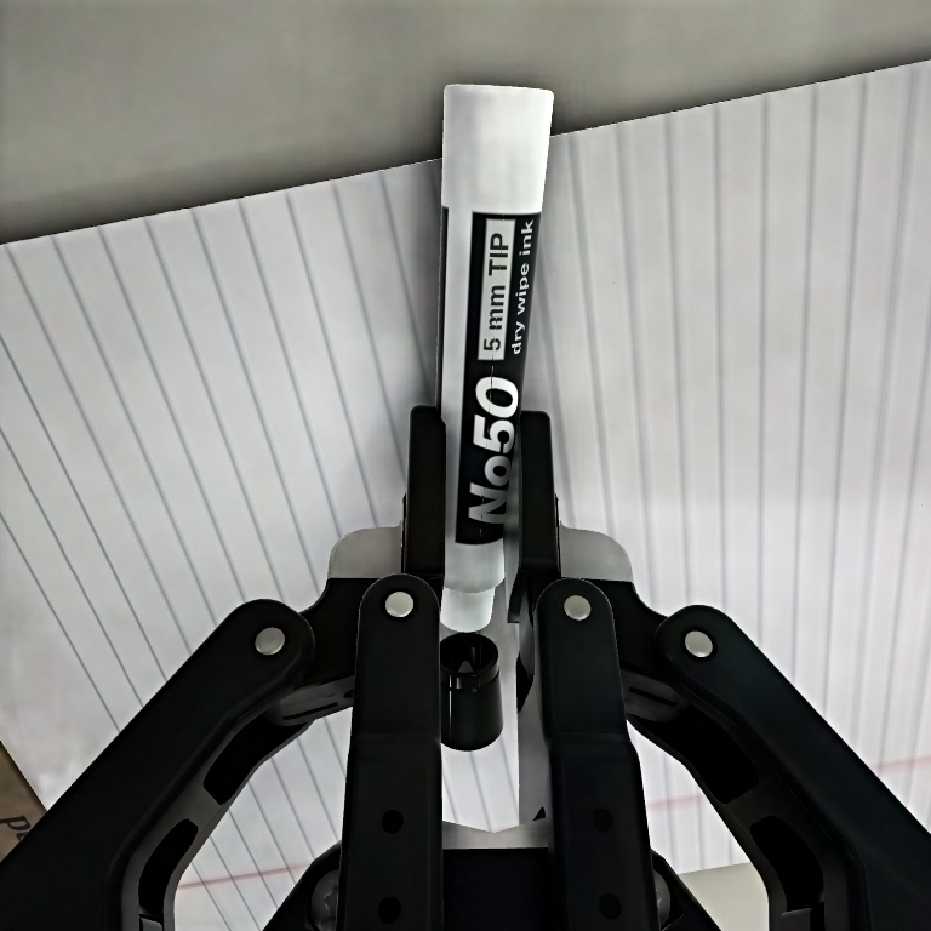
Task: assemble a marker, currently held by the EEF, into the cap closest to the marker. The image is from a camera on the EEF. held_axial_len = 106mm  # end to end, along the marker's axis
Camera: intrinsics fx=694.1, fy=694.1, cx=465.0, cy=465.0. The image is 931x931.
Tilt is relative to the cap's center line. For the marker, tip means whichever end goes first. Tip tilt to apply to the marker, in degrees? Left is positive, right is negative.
-4°
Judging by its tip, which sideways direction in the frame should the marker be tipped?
Right
